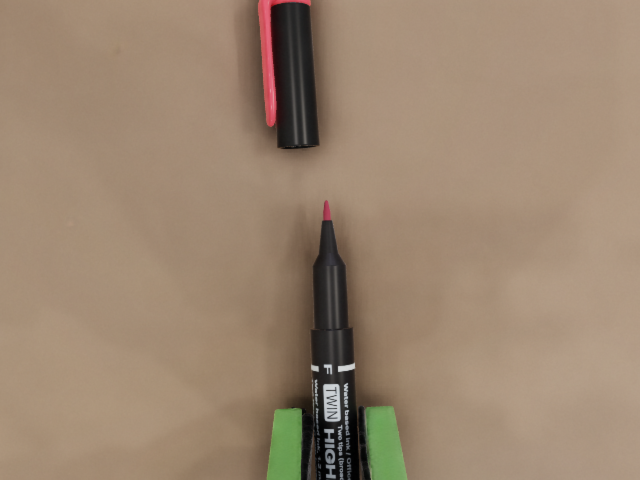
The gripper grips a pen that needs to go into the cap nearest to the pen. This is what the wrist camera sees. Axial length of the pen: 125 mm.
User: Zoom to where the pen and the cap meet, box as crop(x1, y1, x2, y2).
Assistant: crop(210, 110, 440, 340)
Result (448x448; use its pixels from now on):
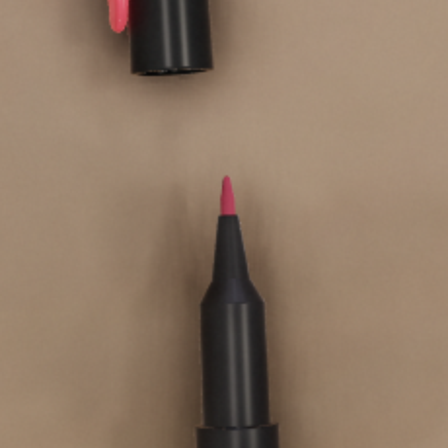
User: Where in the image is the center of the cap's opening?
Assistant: [172, 72]
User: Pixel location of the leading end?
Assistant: [226, 175]
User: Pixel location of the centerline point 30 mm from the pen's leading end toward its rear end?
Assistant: [236, 411]
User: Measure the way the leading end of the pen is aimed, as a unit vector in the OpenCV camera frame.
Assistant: [-0.04, -1.00, 0.03]
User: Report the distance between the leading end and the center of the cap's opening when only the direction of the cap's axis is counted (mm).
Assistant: 13.6 mm
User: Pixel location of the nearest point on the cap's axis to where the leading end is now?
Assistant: [179, 178]
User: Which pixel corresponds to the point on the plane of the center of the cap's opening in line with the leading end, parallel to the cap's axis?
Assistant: [220, 68]
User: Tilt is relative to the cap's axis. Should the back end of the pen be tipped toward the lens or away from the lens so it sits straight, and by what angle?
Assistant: Away from the lens, 6.3°
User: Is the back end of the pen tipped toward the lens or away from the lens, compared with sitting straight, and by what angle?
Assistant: Toward the lens, 6.3°
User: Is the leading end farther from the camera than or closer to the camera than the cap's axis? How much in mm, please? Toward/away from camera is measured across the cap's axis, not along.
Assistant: Can't tell exactly from this view: probably between 13.0 mm closer and 2.0 mm farther. I'd look again from closer, or from another side.
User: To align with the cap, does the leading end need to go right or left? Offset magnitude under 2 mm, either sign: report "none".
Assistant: Left
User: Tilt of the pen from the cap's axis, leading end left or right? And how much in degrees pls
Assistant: Right, 1.2 degrees
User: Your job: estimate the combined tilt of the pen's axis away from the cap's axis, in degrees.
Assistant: 6.4 degrees
